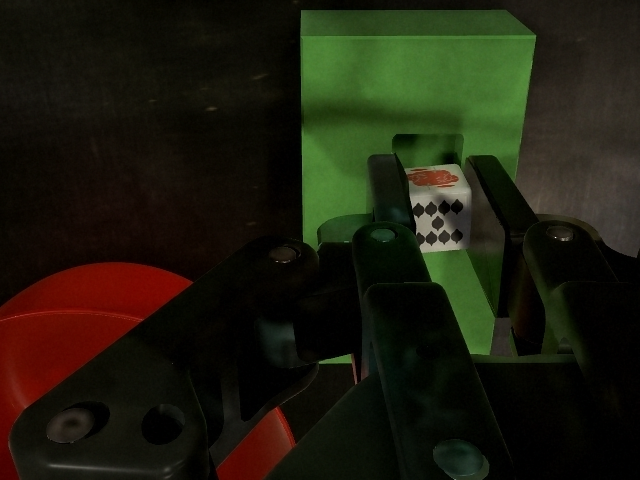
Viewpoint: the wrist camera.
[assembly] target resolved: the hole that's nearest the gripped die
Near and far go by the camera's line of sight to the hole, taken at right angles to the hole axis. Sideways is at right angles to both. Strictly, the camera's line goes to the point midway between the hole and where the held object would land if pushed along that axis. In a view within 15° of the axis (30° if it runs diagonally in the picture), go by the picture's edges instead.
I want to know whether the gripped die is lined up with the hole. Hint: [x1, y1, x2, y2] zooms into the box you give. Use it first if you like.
[330, 90, 490, 250]
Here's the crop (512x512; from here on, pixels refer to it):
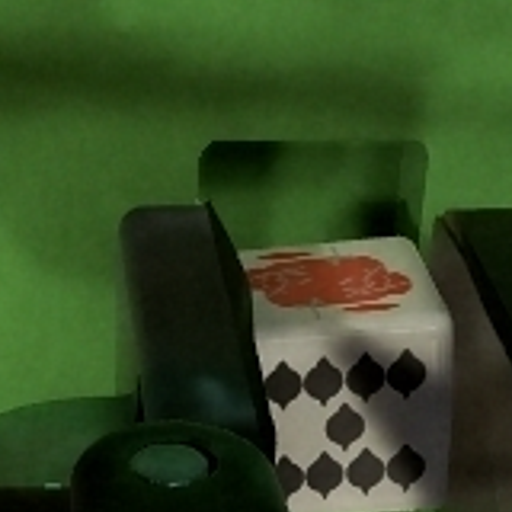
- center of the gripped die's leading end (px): (309, 333)
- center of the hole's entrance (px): (306, 246)
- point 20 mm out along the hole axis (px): (345, 354)
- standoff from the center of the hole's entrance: 11.5 mm
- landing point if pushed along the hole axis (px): (288, 273)

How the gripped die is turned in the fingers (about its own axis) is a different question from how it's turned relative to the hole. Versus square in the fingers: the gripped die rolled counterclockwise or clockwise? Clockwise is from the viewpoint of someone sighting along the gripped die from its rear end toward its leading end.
counterclockwise

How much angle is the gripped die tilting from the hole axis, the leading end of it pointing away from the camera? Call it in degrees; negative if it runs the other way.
1

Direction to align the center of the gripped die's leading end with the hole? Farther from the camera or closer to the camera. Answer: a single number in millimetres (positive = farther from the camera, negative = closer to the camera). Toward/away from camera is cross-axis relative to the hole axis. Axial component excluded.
-1.7

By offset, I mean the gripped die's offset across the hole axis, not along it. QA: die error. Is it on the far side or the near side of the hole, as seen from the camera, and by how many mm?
Far side, 1.7 mm

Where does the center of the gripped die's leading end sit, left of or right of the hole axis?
left

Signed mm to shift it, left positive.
-2.0 mm

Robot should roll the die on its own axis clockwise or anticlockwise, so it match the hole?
clockwise

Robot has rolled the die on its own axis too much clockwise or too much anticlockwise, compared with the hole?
anticlockwise

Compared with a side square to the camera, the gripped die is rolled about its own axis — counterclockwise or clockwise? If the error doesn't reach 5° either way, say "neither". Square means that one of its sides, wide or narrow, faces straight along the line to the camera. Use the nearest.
clockwise
